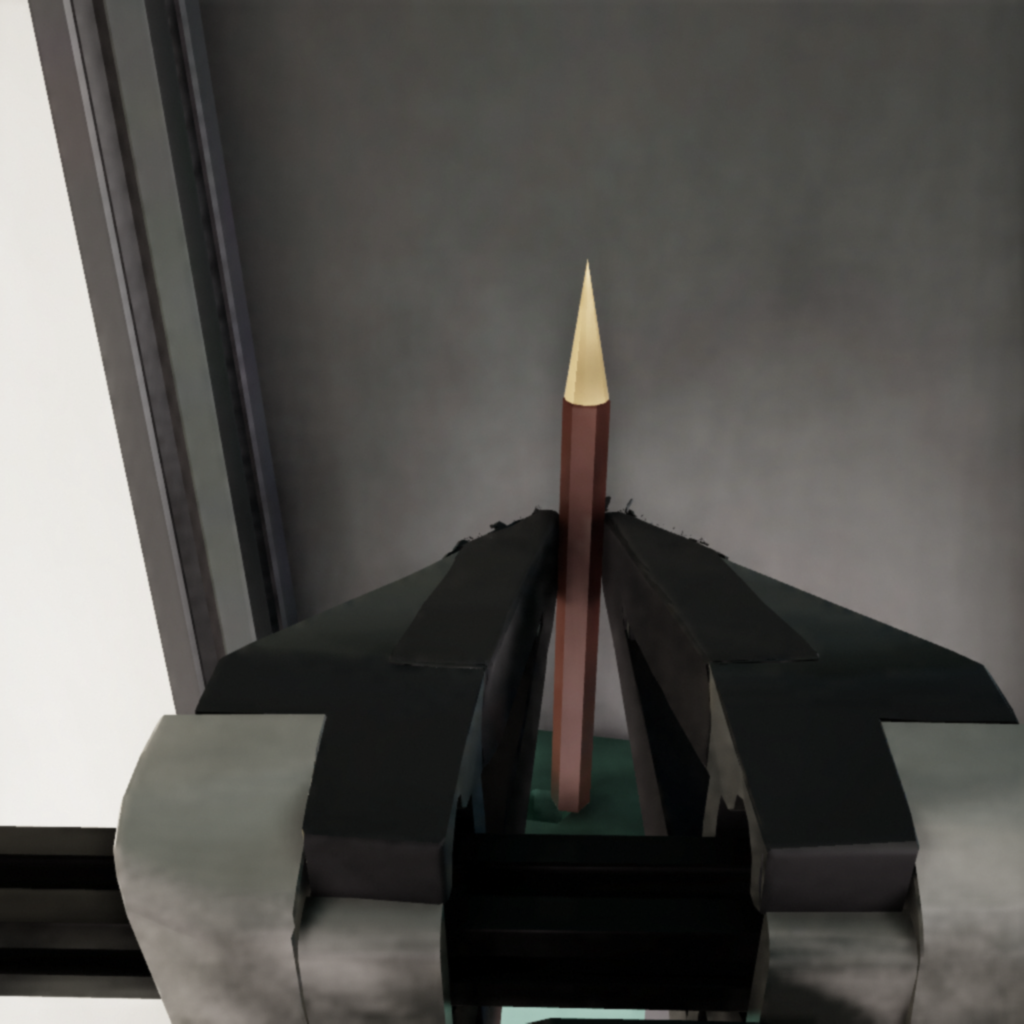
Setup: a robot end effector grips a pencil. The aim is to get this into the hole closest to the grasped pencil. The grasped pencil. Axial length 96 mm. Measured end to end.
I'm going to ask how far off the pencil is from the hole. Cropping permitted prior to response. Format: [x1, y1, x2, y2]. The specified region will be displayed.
[450, 590, 730, 870]
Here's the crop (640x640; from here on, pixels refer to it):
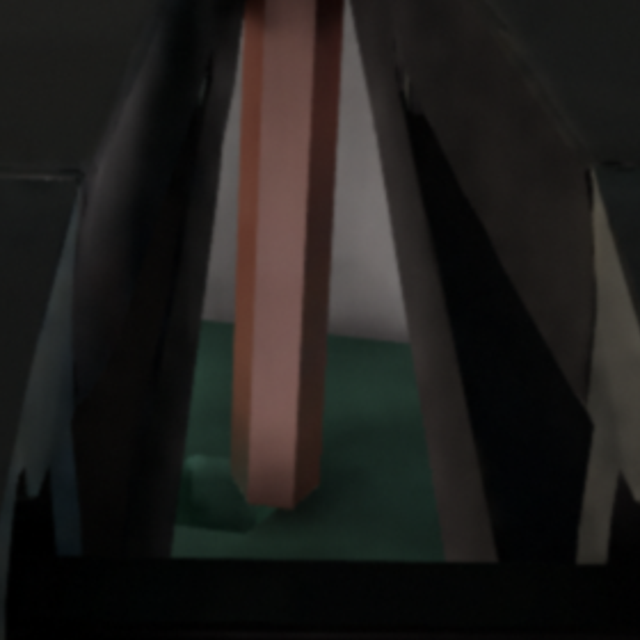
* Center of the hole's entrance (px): [218, 493]
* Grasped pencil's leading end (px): [274, 482]
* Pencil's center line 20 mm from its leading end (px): [284, 275]
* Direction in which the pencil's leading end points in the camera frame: [-0.01, 0.89, 0.45]
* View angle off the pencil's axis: 48 degrees
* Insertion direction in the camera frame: [-0.03, 0.94, 0.33]
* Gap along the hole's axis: 0.14 cm
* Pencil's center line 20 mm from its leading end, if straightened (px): [286, 255]
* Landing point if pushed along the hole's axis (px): [273, 497]
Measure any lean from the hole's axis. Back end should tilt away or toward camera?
away
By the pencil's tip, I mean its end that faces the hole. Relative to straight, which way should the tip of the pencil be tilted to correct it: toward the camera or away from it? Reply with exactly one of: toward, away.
toward
